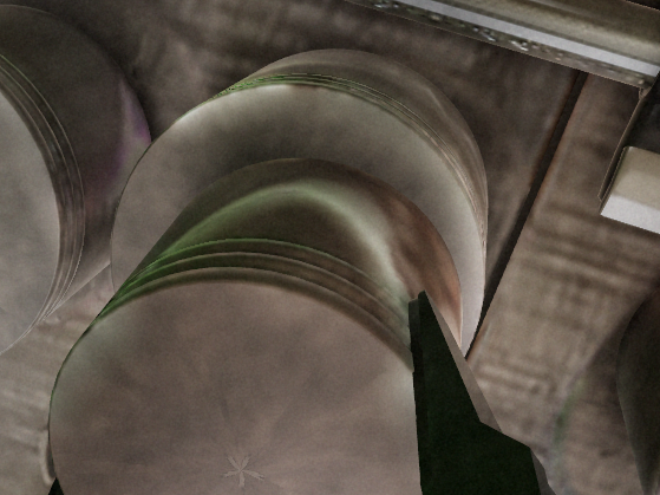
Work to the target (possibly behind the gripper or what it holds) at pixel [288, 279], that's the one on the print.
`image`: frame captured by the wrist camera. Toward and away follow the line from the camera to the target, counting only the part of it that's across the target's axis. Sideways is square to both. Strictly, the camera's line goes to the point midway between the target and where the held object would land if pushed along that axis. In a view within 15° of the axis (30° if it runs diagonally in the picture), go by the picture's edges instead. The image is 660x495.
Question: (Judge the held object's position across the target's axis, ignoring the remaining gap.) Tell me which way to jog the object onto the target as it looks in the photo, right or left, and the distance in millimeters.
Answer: Left, 5 millimeters
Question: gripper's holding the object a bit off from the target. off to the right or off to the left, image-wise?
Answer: to the right
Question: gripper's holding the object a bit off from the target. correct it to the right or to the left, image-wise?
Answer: to the left
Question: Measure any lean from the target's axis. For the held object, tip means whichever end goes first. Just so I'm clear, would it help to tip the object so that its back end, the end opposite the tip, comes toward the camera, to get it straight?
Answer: Yes
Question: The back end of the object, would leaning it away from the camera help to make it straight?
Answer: No
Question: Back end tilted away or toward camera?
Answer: away
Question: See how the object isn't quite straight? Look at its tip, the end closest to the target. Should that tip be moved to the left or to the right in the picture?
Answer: Right
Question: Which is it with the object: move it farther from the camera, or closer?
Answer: Move it farther from the camera, 5 mm.
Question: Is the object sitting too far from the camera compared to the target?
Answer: No
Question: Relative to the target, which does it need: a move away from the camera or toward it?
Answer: away
